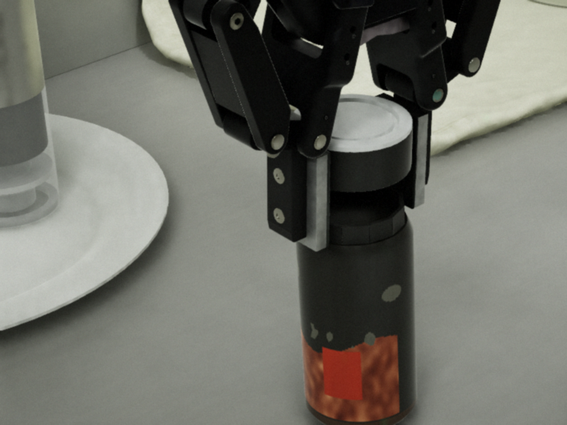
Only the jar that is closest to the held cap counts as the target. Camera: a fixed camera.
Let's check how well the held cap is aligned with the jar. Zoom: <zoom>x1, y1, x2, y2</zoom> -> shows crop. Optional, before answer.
<zoom>240, 60, 440, 260</zoom>
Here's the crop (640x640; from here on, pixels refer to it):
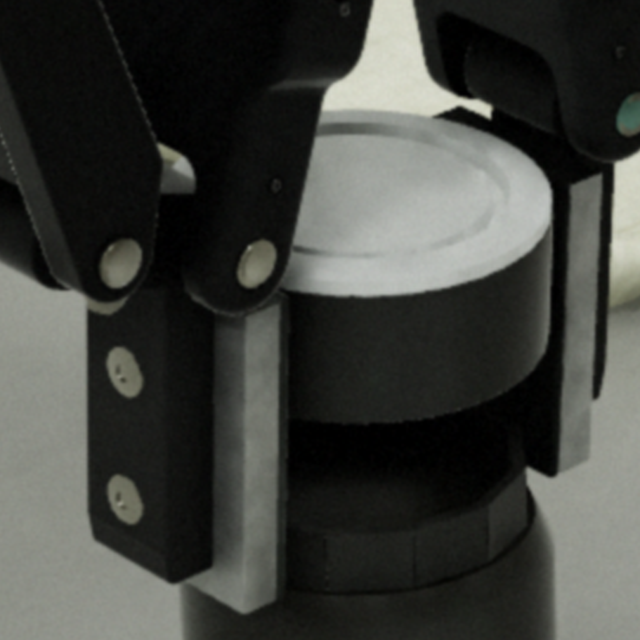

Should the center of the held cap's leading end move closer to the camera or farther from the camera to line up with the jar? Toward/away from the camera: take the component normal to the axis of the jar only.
Closer

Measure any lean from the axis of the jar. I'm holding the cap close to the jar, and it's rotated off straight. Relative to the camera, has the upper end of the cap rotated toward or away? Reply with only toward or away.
toward

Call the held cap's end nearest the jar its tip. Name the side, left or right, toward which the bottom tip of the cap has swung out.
left

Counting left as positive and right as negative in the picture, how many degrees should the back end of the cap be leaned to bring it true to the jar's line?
3°

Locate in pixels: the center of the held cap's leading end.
[354, 331]

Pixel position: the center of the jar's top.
[361, 456]

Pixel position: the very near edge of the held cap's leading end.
[358, 425]

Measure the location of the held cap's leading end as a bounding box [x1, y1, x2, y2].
[161, 244, 547, 424]

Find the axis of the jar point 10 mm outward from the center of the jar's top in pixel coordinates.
[357, 373]

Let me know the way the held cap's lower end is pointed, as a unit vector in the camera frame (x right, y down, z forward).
[0.01, 0.87, 0.49]

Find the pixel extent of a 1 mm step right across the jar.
9.3

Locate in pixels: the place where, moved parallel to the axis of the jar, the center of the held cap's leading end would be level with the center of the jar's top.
[359, 438]

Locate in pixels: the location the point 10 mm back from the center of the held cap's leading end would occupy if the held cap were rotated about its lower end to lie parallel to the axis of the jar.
[351, 247]
